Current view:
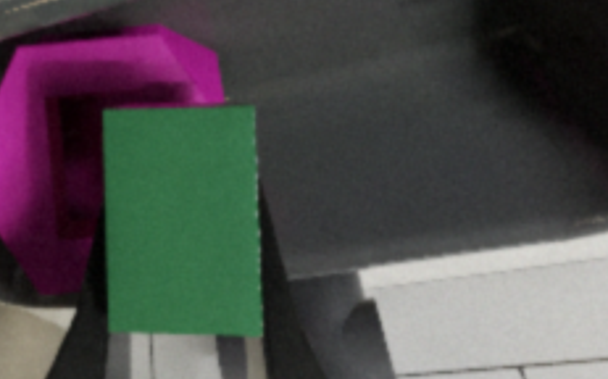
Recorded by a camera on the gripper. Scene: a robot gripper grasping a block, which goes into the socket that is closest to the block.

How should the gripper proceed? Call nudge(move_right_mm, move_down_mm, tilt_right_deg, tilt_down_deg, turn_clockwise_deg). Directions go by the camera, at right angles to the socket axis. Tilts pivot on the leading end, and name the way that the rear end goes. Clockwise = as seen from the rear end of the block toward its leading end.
nudge(-21.9, -1.5, 3, 1, -4)
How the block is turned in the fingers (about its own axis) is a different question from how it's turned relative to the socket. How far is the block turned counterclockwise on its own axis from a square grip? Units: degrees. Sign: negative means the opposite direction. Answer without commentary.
+1
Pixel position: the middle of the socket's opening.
(99, 164)
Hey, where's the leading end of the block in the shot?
(183, 186)
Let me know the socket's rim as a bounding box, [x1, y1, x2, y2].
[44, 88, 155, 240]
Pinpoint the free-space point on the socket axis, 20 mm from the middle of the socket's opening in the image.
(90, 177)
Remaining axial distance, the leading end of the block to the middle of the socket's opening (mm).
Hard to tell from nearly end-on: roughly 12 to 29 mm. A look from the side would help.
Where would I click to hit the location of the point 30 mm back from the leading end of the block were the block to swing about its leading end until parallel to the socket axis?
(190, 216)
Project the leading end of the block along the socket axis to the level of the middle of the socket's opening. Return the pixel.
(180, 170)
